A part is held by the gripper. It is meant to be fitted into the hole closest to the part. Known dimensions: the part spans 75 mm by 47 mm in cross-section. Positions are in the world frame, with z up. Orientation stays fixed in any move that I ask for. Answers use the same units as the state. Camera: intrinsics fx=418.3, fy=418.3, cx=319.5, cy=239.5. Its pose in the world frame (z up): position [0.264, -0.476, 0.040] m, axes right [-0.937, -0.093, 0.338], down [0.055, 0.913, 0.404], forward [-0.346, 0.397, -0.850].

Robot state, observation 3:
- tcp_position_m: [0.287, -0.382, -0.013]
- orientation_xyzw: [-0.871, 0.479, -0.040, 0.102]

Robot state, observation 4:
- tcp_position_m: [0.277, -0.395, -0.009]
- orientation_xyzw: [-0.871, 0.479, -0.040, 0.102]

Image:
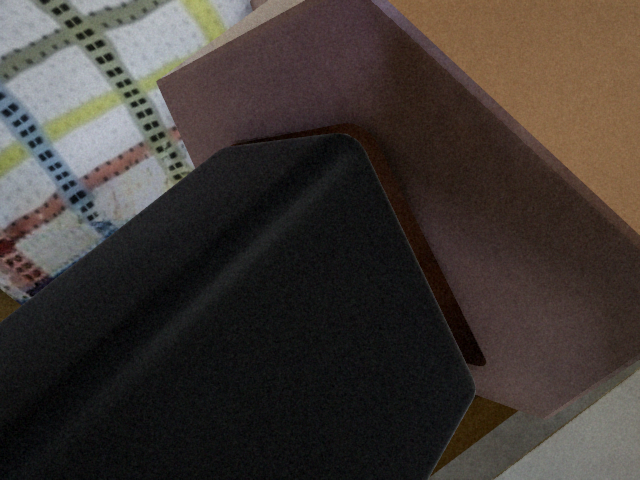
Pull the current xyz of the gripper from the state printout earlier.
[0.277, -0.395, -0.009]
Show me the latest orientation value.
[-0.871, 0.479, -0.040, 0.102]
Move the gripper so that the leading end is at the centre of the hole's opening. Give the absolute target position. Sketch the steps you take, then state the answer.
Now at [0.277, -0.395, -0.009]
Move by [-0.002, 0.001, -0.004]
x: 0.277 - 0.002 = 0.275
y: -0.395 + 0.001 = -0.394
z: -0.009 - 0.004 = -0.013
=> [0.275, -0.394, -0.013]
